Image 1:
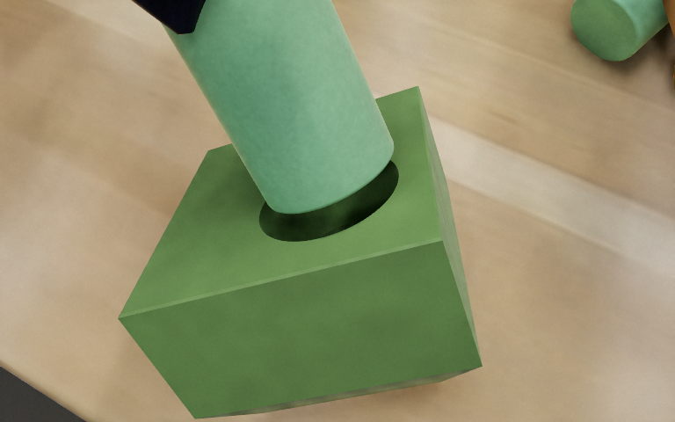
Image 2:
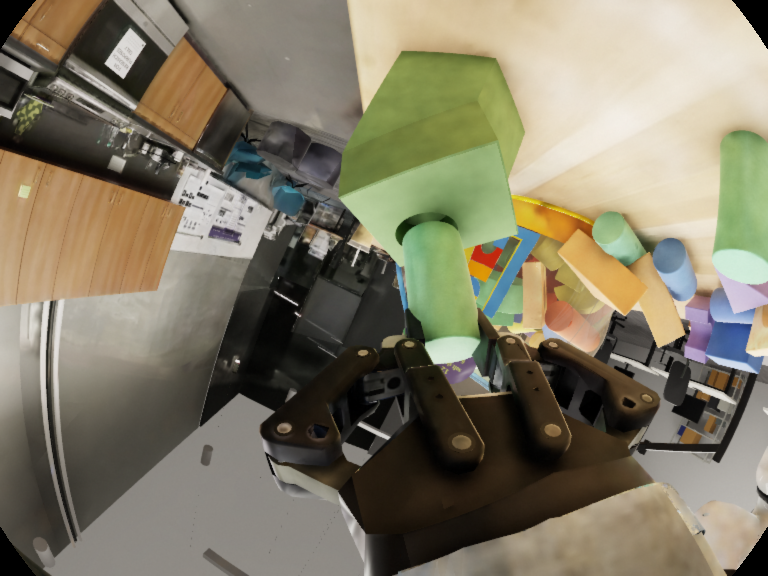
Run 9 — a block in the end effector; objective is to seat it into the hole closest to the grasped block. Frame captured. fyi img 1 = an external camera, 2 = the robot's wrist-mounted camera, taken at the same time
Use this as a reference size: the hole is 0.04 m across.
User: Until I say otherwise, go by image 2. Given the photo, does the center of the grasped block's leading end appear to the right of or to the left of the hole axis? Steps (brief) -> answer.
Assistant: Leading end at (431, 241), hole at (426, 233)
Gap along the axis ≈ 5.0 mm
Pushed straight in, it lands at (430, 235)
Its miss has a component of 3.4 px right
Scale that way ≈ 1.57 px/mm
Offset = 3.4 / 1.57 = 2.2 mm
So: right
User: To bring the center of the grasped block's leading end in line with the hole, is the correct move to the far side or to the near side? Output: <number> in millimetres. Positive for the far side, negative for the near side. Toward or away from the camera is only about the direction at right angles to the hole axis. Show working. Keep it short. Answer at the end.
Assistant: Image 2: leading end at (431, 241), hole at (426, 233)
Image 1: leading end at (330, 173), hole at (327, 194)
Let g be the gap along the axis, d the offset away from image 2's camera, and s the offset to the right in image 2
s ≈ 2.2 mm
In image 2 it looks 5.3 mm out along the axis: 0.79 g + 0.61 d = 5.3
In image 1 it looks 4.8 mm out along the axis: 0.88 g - 0.25 d + 0.41 s = 4.8
Solving: g = 5.0 mm, d = 2.2 mm
So: -2.2
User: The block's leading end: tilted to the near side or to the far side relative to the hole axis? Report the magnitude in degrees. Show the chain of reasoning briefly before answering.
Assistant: If it were straight, the block would be seen about 54° from end-on
It's seen about 49° from end-on
Its tail end leans 54 - 49 = 5° to the near side, so its leading end points to the far side
So: 5° to the far side
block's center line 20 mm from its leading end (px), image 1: (296, 108)
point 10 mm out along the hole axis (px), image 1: (314, 163)
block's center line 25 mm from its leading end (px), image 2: (436, 273)
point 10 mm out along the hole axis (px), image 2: (428, 246)
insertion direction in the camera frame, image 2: [-0.03, -0.88, 0.47]
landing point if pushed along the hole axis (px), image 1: (336, 188)
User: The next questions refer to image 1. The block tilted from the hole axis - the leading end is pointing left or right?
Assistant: right
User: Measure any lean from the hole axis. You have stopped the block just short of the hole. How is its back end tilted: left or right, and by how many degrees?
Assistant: Left, 4°
